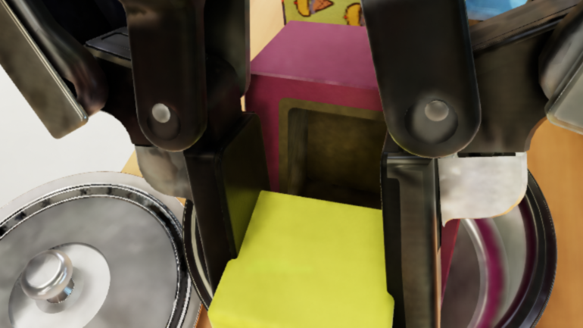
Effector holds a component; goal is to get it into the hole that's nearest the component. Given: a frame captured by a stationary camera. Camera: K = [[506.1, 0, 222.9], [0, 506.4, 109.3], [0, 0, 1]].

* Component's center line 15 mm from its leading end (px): (314, 306)
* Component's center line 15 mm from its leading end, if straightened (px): (310, 296)
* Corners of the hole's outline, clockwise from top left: (287, 106), (440, 130), (420, 249), (287, 217)
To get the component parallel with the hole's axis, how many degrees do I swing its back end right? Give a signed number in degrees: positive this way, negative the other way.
-5
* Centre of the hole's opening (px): (354, 179)
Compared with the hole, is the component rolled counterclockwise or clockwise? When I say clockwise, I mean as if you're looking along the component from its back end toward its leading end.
Counterclockwise
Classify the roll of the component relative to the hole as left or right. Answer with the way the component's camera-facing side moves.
Left
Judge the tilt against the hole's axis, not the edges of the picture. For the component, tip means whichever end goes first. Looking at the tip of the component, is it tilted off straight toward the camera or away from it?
Toward
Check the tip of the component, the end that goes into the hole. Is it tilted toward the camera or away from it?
Toward the camera
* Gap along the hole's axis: 14 mm
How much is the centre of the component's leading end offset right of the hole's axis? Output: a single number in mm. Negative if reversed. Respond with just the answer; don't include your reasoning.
0
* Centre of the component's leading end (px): (330, 243)
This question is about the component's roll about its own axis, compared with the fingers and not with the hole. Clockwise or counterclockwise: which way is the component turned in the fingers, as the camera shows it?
clockwise
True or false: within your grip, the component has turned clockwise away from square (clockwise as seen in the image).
True
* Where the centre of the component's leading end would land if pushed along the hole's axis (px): (344, 203)
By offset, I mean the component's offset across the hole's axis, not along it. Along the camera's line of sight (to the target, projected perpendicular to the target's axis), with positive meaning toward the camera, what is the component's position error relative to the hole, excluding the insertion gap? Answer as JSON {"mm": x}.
{"mm": -8}
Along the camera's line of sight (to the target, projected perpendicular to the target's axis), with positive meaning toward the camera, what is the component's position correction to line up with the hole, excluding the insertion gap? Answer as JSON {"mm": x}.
{"mm": 8}
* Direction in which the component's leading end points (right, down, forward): [0.35, -0.63, 0.70]
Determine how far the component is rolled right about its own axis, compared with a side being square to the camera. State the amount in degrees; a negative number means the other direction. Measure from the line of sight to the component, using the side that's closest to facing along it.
-10
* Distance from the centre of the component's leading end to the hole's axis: 8 mm
